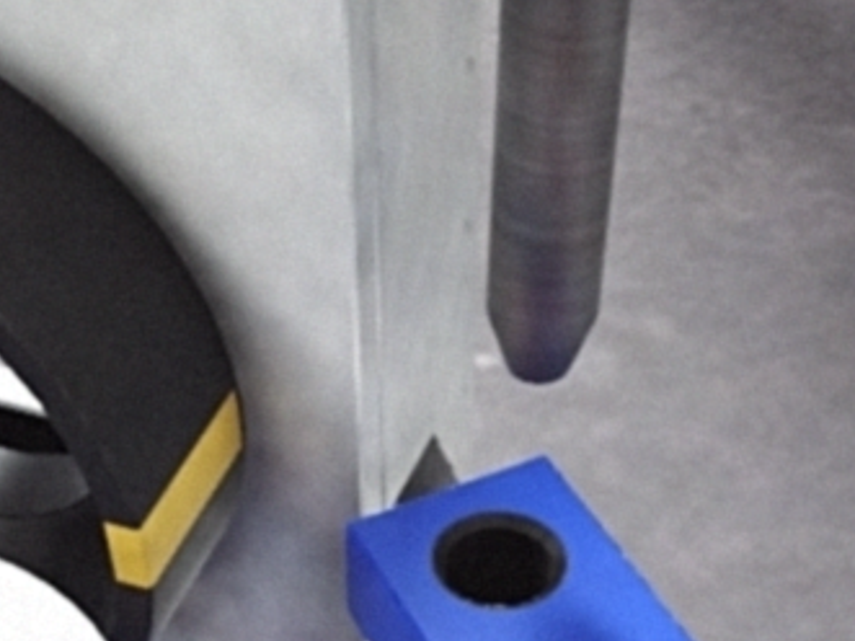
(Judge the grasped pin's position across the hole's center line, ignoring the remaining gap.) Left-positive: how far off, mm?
-2 mm

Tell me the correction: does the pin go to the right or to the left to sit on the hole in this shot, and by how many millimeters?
To the left, 2 millimeters

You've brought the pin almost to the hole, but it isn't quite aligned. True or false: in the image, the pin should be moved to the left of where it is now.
True

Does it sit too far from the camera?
Yes.
